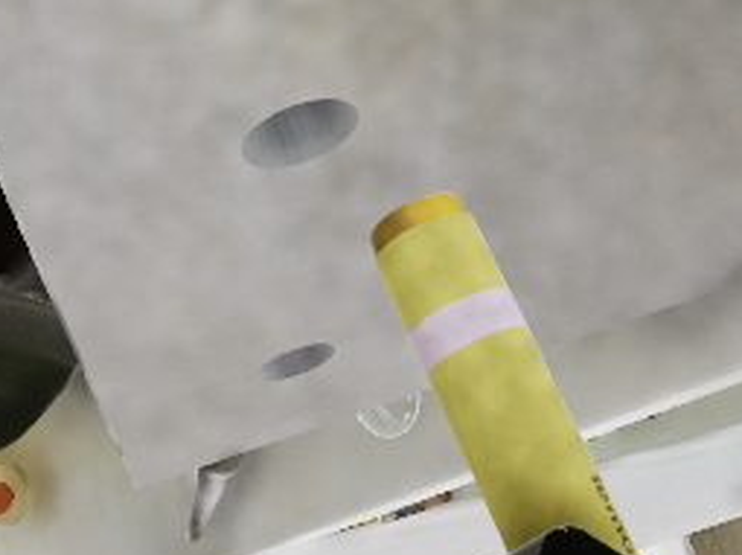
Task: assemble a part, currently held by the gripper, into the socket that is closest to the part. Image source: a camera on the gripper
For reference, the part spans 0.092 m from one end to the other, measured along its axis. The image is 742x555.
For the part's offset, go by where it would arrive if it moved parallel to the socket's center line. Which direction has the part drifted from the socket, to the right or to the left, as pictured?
It has drifted to the right.
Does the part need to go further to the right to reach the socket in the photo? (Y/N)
N
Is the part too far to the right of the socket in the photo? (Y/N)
Y
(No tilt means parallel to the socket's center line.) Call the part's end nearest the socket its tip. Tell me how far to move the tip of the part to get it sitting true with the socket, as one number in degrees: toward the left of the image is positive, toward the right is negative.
-3°
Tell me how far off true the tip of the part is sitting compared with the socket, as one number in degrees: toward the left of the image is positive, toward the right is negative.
3°
